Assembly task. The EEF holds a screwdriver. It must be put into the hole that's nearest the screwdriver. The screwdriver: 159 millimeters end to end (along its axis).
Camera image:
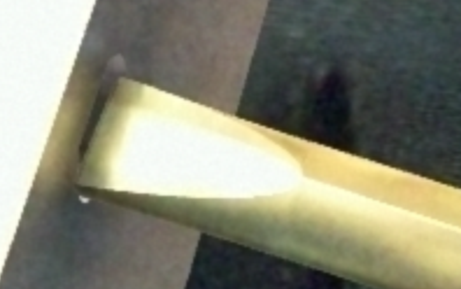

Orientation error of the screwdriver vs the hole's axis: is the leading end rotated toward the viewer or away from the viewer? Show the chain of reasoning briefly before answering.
If it were straight, the screwdriver would be seen about 75° from end-on
It's seen about 79° from end-on
Its back end leans 79 - 75 = 4° away from the viewer, so its leading end points toward the viewer
Answer: toward

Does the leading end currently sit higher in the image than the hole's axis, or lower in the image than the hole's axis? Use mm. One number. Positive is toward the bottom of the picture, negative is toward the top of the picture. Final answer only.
0.7

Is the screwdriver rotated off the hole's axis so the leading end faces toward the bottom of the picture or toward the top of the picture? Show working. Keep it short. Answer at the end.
Leading end at [95, 134]
30 mm back along its center line: [391, 230]
If it were straight, that would be at [398, 201]
The difference has a component of 30.3 px toward the bottom of the picture
At about 10.73 px/mm, that's 30.3 / 10.73 = 2.8 mm
Its back end leans asin(2.8 / 30) = 5° that way, so its leading end points toward the top of the picture
Answer: up

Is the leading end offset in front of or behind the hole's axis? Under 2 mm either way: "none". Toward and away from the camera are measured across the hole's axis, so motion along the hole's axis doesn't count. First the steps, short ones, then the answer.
Leading end at [95, 134], hole at [102, 128]
Gap along the axis ≈ 1.1 mm
Pushed straight in, it lands at [85, 132]
Its miss has a component of 16.0 px toward the viewer
Scale that way ≈ 2.63 px/mm
Offset = 16.0 / 2.63 = 6.1 mm
Answer: in front

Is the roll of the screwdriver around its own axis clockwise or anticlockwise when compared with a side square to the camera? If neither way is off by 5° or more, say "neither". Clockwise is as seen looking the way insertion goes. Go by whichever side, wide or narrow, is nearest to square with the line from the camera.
clockwise

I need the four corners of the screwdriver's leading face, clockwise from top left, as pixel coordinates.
[117, 72], [118, 87], [73, 197], [71, 183]

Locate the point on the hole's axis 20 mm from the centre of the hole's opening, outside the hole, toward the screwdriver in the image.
[294, 170]

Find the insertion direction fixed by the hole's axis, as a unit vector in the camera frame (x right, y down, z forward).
[-0.96, -0.19, 0.22]

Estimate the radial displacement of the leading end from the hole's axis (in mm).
6.1
